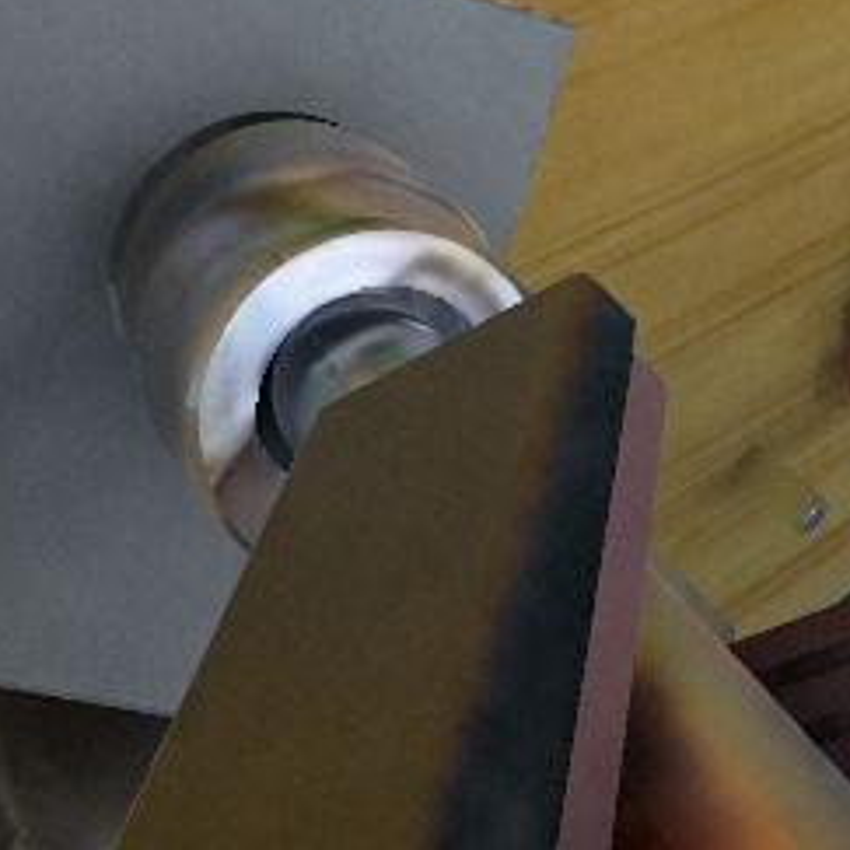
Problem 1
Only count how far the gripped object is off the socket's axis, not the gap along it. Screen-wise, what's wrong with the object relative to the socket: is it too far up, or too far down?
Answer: It's too far up on the screen.
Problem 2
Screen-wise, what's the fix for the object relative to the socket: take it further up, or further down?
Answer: Take it further down on the screen.
